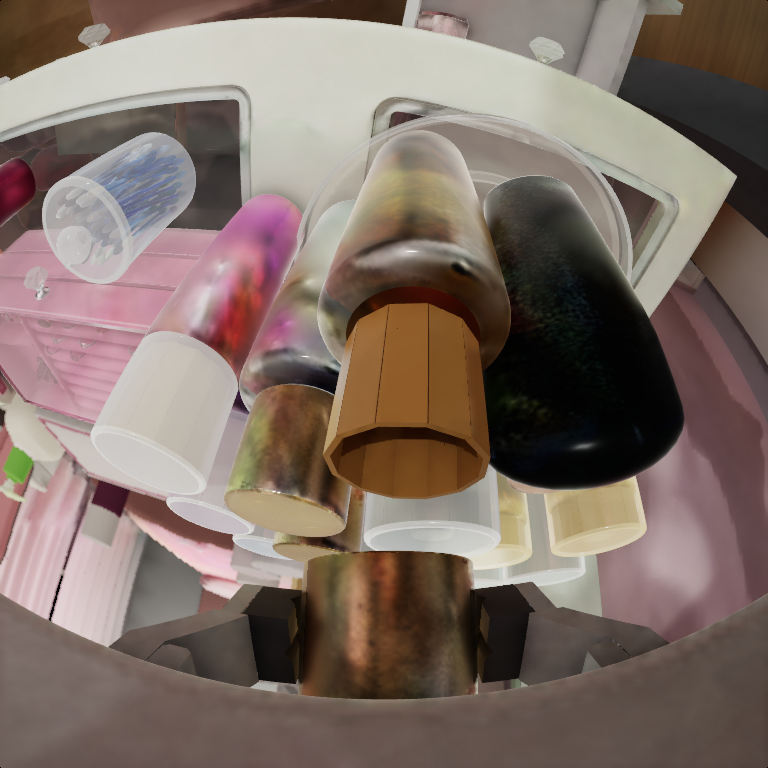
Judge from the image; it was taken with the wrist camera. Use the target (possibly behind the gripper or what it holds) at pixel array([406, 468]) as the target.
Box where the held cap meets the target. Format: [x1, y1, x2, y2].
[140, 358, 550, 768]
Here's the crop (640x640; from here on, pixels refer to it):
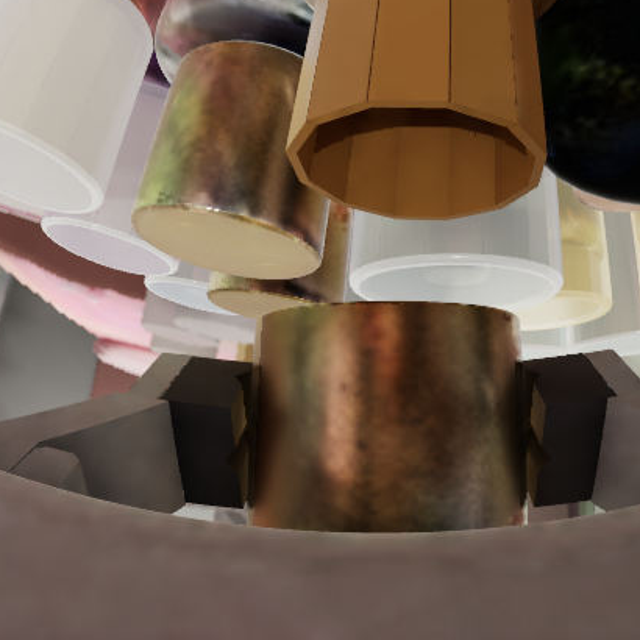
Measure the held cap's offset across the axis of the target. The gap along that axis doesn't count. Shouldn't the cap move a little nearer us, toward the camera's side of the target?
Yes
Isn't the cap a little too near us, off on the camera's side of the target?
No
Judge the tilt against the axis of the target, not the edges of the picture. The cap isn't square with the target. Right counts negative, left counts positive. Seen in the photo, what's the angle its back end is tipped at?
-4.2°
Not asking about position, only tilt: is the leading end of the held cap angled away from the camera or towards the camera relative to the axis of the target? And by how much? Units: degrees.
towards, 1.2°
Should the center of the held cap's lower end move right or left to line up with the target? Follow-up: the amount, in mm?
right, 2.6 mm
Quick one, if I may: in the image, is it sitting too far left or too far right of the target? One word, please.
left
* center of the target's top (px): (416, 172)
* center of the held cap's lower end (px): (388, 328)
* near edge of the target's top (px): (422, 99)
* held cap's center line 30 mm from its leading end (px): (388, 519)
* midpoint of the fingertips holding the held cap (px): (388, 400)
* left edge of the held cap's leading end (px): (258, 324)
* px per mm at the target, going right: 7.6
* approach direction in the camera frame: [0.07, -0.77, 0.64]
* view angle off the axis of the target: 63.1°
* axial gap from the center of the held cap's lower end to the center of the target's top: 16.5 mm
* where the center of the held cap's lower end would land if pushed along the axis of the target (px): (395, 231)
